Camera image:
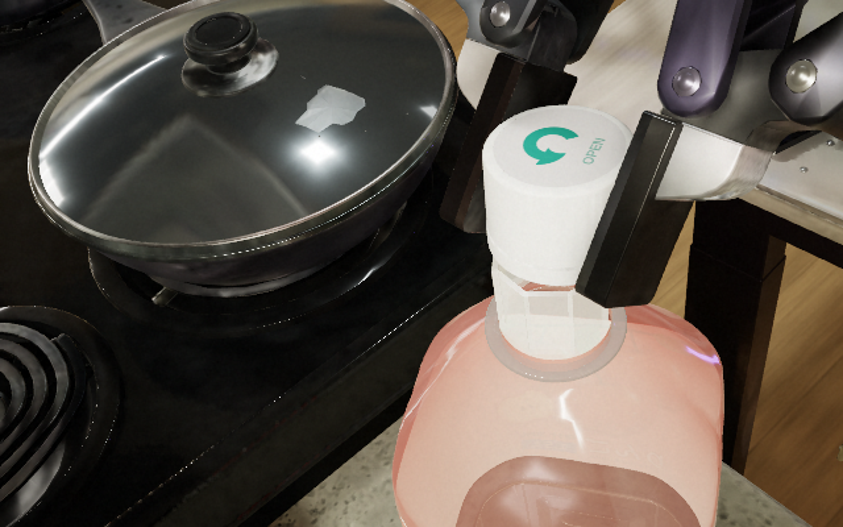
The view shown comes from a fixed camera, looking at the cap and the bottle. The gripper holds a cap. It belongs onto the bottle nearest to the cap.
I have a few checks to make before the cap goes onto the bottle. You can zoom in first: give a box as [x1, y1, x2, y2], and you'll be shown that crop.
[420, 110, 680, 370]
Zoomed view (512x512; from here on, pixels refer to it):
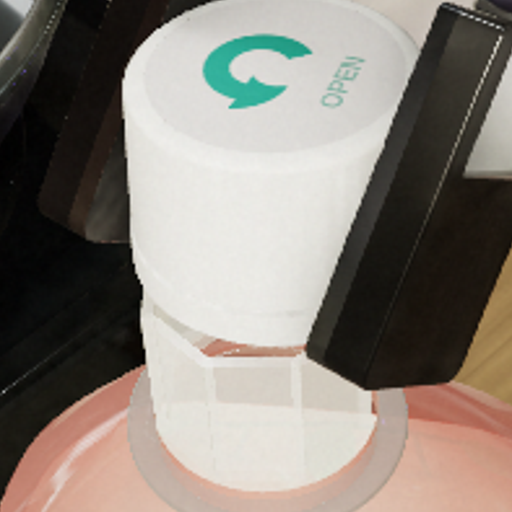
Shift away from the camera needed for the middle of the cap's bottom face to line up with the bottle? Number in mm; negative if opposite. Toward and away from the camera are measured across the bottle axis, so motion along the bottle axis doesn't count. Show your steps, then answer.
Lower end at (277, 244), bottle at (255, 282)
Gap along the axis ≈ 4.3 mm
Pushed straight on, it lands at (279, 272)
Its miss has a component of 8.6 px farther from the camera
Scale that way ≈ 6.6 px/mm
Offset = 8.6 / 6.6 = 1.3 mm
Final answer: -1.3
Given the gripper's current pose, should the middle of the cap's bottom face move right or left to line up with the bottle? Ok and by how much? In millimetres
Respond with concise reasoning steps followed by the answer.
Lower end at (277, 244), bottle at (255, 282)
Gap along the axis ≈ 4.3 mm
Pushed straight on, it lands at (279, 272)
Its miss has a component of 24.3 px right
Scale that way ≈ 9.25 px/mm
Offset = 24.3 / 9.25 = 2.6 mm
Final answer: 2.6 mm left
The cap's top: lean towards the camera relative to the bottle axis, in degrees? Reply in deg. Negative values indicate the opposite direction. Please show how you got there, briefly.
If it were straight, the cap would be seen about 45° from end-on
It's seen about 49° from end-on
Its top leans 49 - 45 = 4° farther from the camera, so its lower end points closer to the camera
Final answer: -4
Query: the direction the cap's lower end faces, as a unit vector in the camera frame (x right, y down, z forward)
[0.12, 0.73, 0.68]
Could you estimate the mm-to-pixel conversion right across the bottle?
9.3
